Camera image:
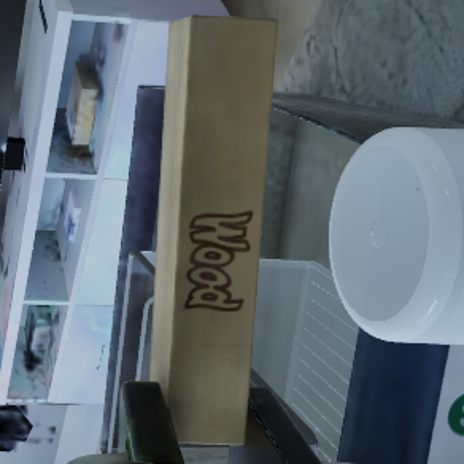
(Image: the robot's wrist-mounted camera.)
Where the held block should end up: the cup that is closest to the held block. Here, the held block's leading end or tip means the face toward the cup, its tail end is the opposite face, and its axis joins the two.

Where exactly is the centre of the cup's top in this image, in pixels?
[375, 233]

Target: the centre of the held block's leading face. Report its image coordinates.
[244, 229]

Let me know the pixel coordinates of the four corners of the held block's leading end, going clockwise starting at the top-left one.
[243, 25], [279, 18], [245, 446], [217, 394]

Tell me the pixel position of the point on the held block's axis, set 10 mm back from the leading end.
[190, 227]

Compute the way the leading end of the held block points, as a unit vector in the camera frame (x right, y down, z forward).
[1.00, 0.03, 0.03]

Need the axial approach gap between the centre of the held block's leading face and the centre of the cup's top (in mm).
34 mm

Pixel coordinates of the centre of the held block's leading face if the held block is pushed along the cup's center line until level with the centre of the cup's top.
[413, 236]

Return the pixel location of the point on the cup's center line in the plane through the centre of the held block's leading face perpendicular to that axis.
[217, 226]

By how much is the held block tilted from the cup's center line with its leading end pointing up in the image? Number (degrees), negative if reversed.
+1

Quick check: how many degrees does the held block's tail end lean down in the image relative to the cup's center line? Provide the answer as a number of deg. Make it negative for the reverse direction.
+1

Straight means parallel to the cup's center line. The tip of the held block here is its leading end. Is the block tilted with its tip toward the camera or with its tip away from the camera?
It's tilted 9° with its tip toward the camera.

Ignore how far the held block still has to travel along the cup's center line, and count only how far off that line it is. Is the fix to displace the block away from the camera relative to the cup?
Yes
